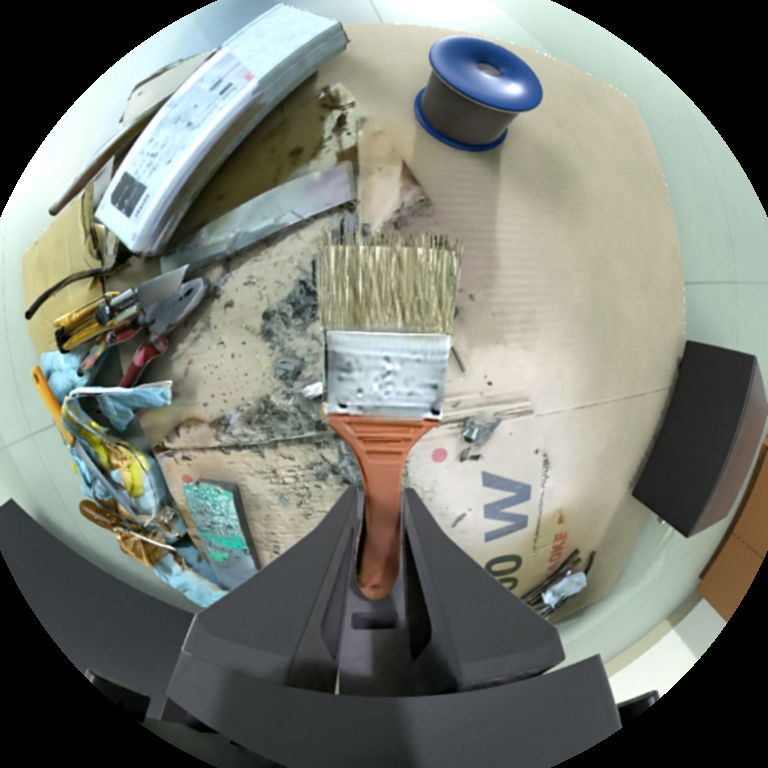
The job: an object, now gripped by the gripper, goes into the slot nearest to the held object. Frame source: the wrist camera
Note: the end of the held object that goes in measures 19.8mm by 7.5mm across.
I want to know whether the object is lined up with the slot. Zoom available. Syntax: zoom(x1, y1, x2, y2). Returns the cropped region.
zoom(260, 490, 450, 680)
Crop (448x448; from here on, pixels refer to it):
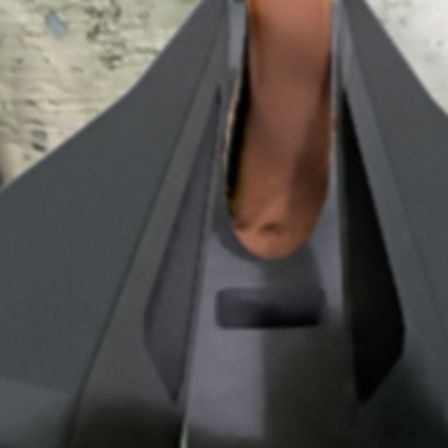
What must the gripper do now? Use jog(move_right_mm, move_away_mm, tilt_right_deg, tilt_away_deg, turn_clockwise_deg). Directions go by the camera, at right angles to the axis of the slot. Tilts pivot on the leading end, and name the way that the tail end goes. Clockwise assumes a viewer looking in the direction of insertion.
jog(0.3, -12.5, 0, -1, 1)
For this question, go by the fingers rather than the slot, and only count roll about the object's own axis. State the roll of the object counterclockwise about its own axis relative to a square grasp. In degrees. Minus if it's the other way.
7
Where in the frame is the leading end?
[272, 248]
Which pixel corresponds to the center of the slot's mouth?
[271, 307]
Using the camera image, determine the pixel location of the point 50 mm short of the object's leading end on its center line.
[280, 85]
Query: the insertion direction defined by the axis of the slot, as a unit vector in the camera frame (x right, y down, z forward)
[-0.04, 0.97, 0.25]
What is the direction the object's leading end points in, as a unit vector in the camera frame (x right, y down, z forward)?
[-0.04, 0.97, 0.24]
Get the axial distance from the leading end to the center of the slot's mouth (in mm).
5.6 mm
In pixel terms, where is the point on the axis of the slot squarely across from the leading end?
[272, 295]
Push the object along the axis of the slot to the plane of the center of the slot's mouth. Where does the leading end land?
[272, 261]
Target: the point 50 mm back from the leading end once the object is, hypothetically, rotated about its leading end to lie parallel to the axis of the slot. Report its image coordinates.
[280, 87]
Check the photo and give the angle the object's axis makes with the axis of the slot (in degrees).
1°
